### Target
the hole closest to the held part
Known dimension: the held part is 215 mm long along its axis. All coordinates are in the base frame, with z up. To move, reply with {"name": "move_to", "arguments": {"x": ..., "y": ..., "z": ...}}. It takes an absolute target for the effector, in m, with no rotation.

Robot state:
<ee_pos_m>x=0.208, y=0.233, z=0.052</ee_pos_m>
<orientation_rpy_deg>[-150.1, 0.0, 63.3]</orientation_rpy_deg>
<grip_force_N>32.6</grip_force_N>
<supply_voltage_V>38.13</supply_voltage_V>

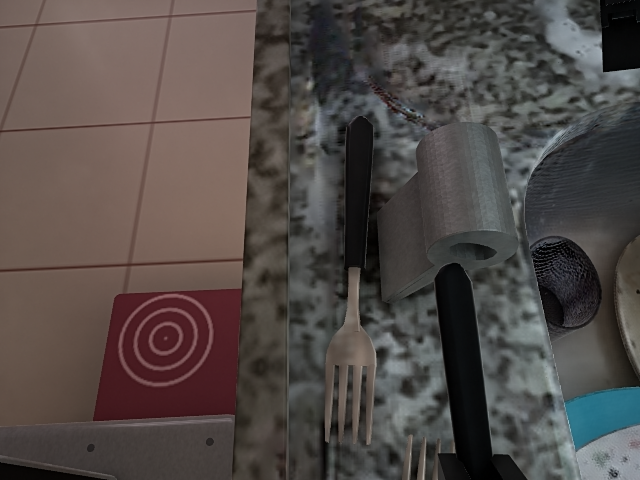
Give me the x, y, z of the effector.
x=0.208, y=0.233, z=0.052
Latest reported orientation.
[-150.1, 0.0, 63.3]
